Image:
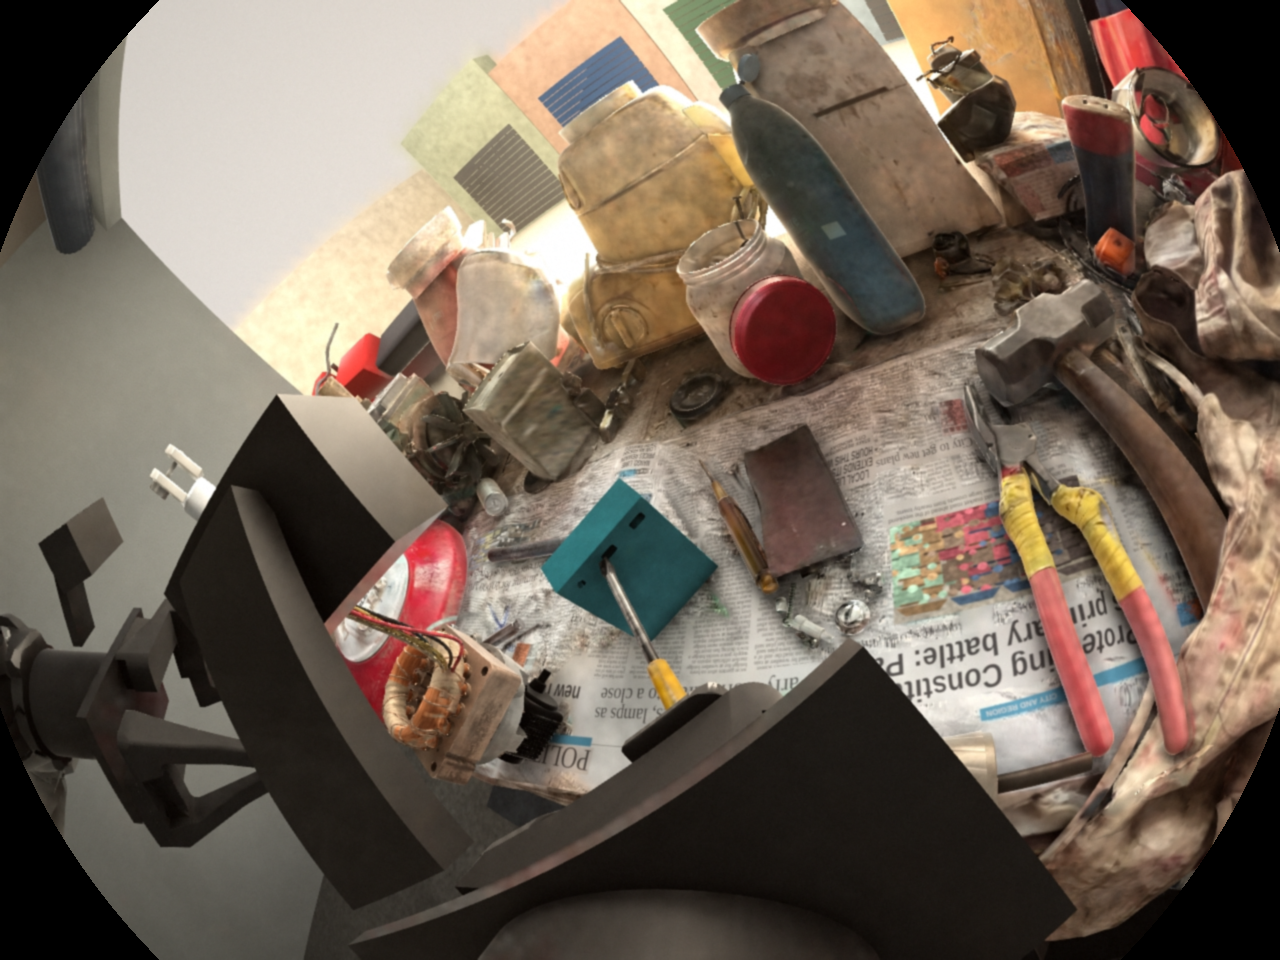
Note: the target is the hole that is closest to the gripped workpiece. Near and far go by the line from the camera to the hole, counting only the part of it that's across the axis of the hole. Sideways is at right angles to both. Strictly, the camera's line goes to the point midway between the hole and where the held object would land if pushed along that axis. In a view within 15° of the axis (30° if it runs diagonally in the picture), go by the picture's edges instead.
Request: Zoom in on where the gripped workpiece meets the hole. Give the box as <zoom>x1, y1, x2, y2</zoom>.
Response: <zoom>540, 500, 640, 600</zoom>
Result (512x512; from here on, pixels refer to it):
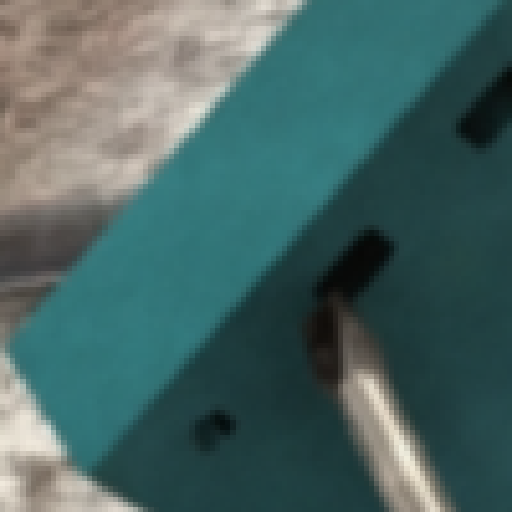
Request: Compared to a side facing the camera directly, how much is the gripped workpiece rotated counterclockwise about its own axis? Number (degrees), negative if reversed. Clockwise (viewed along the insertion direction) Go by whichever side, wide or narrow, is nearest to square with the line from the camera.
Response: 23
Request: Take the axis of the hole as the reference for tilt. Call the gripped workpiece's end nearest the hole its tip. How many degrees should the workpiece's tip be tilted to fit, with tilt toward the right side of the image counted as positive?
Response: -7°
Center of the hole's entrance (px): (353, 271)
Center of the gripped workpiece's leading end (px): (319, 307)
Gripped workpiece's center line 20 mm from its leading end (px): (388, 430)
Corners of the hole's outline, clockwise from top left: (368, 224), (400, 248), (339, 317), (306, 293)
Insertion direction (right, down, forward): [-0.48, -0.36, 0.80]
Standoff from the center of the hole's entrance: 1.9 mm
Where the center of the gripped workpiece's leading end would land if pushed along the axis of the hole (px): (311, 298)
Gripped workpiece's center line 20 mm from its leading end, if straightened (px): (411, 415)
